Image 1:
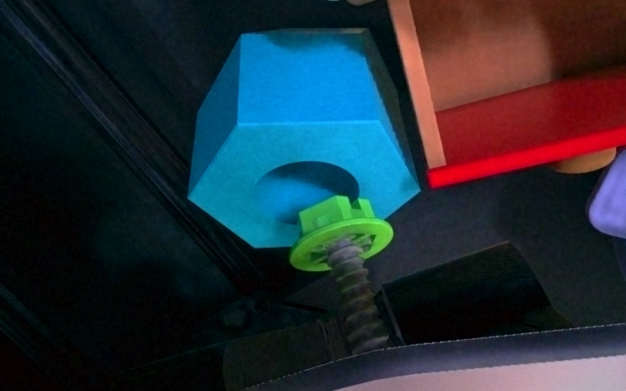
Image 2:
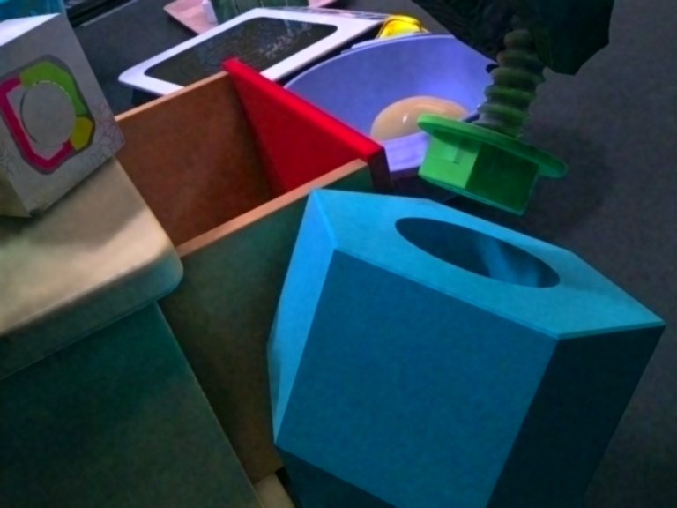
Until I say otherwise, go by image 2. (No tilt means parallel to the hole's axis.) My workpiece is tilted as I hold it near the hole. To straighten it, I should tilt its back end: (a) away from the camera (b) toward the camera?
b
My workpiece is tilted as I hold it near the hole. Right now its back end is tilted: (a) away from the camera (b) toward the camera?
a
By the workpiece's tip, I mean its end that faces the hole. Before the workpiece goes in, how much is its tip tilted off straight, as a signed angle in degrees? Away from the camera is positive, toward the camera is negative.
-12°
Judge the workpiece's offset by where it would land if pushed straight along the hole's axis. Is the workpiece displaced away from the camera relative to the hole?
Yes
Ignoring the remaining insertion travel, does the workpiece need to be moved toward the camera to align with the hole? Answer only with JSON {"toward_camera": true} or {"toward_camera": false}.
{"toward_camera": true}
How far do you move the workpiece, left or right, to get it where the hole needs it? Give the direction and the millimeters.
5.2 mm right
